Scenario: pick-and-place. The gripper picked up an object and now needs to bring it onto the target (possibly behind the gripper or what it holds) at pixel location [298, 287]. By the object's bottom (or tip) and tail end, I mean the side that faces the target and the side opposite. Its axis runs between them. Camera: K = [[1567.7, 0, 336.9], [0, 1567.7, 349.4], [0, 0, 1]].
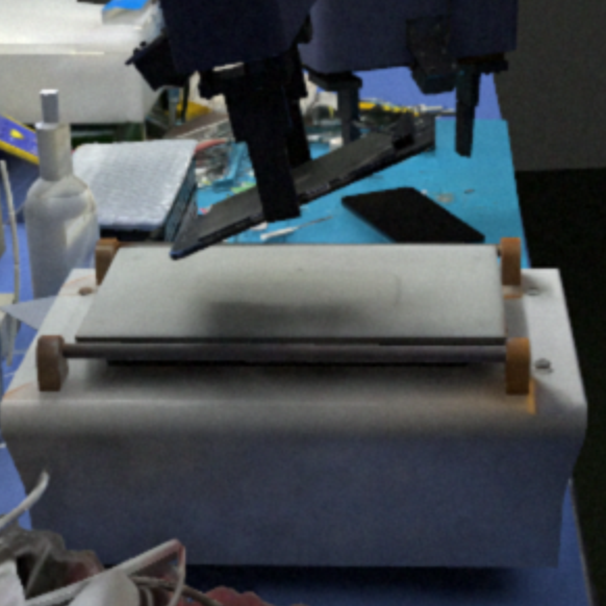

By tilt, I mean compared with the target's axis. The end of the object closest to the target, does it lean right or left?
It leans right.

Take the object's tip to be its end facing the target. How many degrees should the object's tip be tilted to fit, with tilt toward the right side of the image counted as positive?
-24°

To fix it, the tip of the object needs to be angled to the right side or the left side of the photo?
It needs to be angled to the left side.

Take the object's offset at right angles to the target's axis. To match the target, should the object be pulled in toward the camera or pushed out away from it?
Pushed out

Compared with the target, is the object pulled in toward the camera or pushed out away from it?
Pulled in

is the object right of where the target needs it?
yes

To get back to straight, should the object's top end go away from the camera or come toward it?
Toward

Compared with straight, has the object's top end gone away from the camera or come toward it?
Away

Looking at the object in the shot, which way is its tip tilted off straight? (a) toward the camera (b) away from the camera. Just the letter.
a
